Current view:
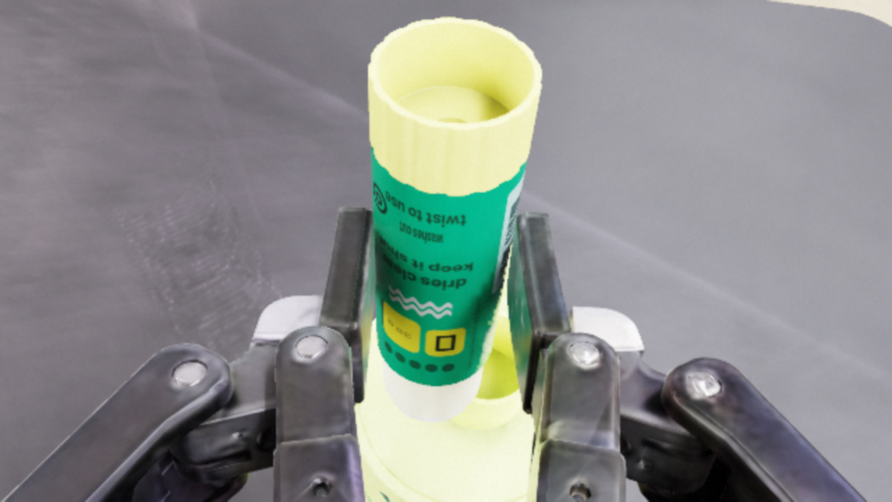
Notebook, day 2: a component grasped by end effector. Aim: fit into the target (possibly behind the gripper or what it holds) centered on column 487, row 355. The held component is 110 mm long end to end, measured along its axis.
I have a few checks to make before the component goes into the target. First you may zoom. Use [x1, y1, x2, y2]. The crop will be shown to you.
[230, 2, 730, 502]
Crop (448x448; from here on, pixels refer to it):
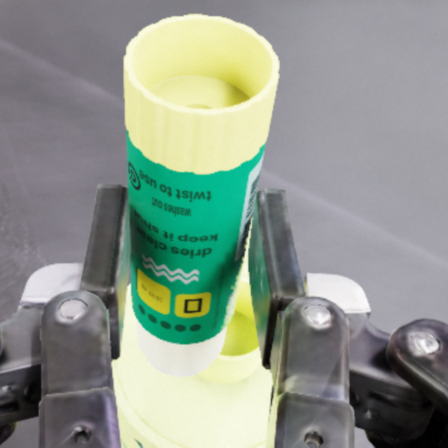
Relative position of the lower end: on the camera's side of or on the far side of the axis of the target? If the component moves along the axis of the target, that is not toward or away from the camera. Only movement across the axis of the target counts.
Camera's side
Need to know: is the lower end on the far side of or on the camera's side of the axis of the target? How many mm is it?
16 mm to the camera's side
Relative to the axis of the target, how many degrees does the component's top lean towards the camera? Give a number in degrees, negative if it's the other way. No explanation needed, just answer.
-10
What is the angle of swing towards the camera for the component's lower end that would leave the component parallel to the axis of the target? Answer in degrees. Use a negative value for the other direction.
-10
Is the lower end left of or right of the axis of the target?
Left
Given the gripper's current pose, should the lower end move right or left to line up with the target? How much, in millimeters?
15 mm right
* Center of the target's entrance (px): (230, 316)
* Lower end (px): (180, 341)
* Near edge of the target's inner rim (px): (224, 356)
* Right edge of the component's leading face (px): (219, 348)
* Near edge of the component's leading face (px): (172, 377)
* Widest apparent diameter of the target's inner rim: 83 px
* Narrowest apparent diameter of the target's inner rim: 75 px
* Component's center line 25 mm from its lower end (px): (183, 298)
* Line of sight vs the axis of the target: 21 degrees
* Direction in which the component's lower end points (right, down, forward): [-0.05, 0.62, 0.78]
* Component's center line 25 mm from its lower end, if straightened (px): (183, 312)
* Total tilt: 10 degrees
